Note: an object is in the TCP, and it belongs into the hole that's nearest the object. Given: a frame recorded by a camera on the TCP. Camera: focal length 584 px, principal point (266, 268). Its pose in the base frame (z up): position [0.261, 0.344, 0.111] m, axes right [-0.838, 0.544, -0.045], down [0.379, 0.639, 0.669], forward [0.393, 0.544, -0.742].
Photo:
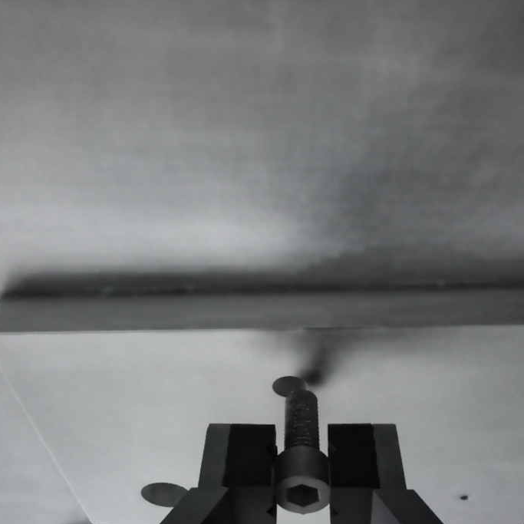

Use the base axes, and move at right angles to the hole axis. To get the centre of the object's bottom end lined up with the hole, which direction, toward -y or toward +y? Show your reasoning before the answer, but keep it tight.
Move to the right ≈ -2.8 mm, along [-0.85, 0.52, 0.00]
Move further from the camera ≈ 0.1 mm, along [0.52, 0.85, 0.00]
y: -2.8 × 0.52 + 0.1 × 0.85 = -1.4 mm
Answer: -y
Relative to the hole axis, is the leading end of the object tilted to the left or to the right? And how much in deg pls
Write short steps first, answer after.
Leading end at (301, 400)
20 mm back along its center line: (302, 463)
If it were straight, that would be at (301, 473)
The difference has a component of 0.8 px to the right
At about 4.44 px/mm, that's 0.8 / 4.44 = 0.2 mm
Its back end leans asin(0.2 / 20) = 1° that way, so its leading end points to the left
Answer: left, 1 degree
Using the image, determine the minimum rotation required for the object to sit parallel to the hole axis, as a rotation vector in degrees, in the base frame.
[-9, 6, 0]
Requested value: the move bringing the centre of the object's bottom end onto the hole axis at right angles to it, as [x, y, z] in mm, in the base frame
[2.5, -1.4, 0.0]
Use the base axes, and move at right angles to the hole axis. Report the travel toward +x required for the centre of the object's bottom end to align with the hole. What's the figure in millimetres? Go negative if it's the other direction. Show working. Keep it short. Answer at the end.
Move to the right ≈ -2.8 mm, along [-0.85, 0.52, 0.00]
Move further from the camera ≈ 0.1 mm, along [0.52, 0.85, 0.00]
x: -2.8 × -0.85 + 0.1 × 0.52 = 2.4 mm
Answer: 2.4
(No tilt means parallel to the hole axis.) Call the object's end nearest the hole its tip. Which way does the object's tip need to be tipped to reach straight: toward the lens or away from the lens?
Toward the lens, by 10°.
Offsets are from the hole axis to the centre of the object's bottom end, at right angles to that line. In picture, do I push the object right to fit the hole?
No
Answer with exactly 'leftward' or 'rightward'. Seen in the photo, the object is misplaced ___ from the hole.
rightward
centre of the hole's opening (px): (290, 387)
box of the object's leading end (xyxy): [284, 387, 317, 411]
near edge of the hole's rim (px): (290, 376)
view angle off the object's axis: 44 degrees
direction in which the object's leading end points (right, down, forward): [0.04, -0.52, 0.85]
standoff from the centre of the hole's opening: 3.9 mm
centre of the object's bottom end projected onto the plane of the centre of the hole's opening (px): (301, 387)
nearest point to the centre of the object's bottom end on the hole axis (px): (289, 399)
